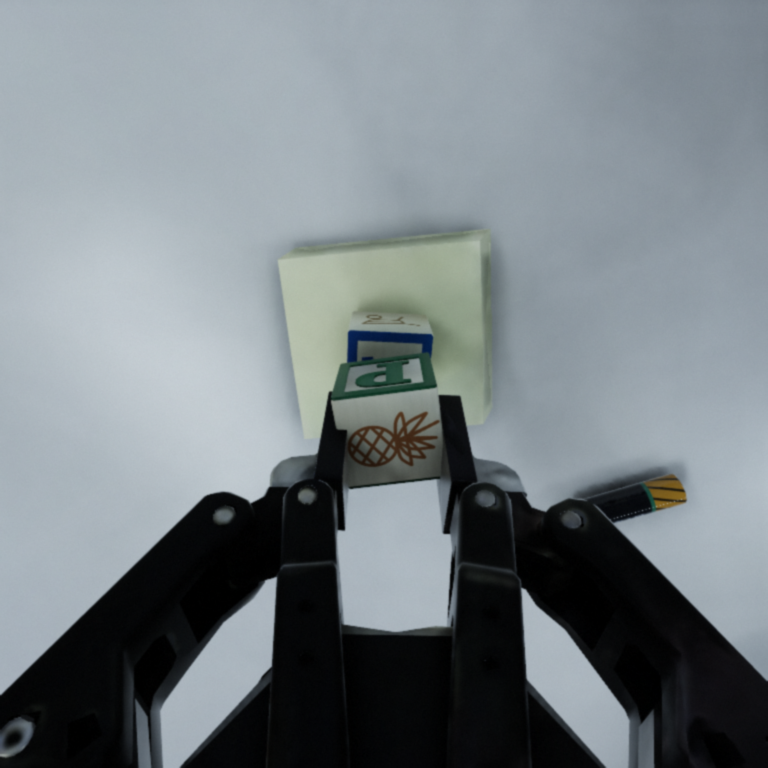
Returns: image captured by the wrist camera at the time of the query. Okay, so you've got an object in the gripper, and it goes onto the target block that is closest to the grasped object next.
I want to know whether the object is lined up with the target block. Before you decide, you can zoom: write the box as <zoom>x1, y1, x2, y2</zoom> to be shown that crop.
<zoom>260, 280, 470, 490</zoom>
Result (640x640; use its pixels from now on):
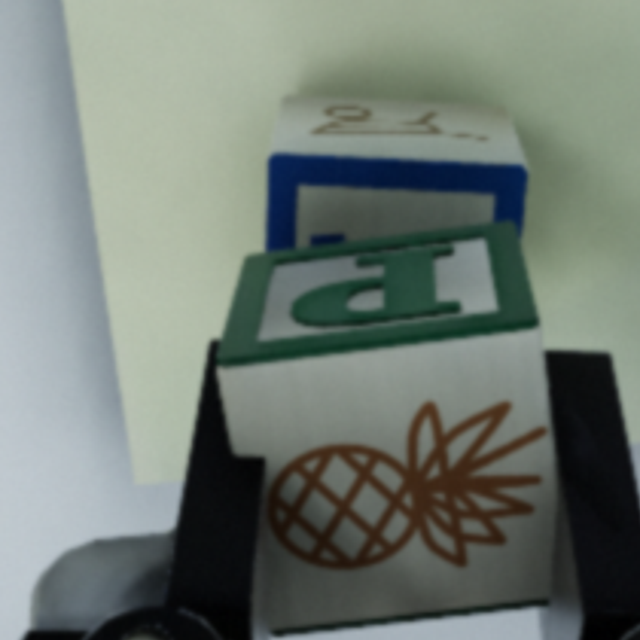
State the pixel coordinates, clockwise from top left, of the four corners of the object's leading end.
[243, 254], [515, 218], [543, 464], [287, 495]
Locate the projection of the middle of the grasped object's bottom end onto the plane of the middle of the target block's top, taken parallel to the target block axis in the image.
[396, 327]
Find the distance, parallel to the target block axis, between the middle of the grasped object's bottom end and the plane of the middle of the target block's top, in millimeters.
10 mm
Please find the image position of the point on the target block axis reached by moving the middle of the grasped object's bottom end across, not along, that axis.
[393, 314]
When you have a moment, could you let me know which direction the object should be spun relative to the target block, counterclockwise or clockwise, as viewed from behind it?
Clockwise
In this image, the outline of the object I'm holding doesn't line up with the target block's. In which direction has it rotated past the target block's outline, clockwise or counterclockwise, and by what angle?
Counterclockwise, 11°.
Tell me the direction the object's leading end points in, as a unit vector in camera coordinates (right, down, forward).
[0.01, -0.36, 0.93]
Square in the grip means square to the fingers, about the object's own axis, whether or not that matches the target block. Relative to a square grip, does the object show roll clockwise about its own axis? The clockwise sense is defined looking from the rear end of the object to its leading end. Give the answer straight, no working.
No
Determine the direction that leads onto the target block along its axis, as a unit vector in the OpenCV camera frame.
[0.00, -0.37, 0.93]
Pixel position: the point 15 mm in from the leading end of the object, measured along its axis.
[397, 419]
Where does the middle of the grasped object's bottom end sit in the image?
[397, 362]
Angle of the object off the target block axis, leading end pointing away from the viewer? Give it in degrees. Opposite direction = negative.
0
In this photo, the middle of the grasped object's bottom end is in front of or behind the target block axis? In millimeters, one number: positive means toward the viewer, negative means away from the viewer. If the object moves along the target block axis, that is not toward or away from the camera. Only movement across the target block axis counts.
-6
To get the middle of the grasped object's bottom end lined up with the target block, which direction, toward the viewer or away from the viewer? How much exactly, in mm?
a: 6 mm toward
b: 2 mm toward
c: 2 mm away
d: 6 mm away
a
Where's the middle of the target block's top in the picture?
[391, 282]
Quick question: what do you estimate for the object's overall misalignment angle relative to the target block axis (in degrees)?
1
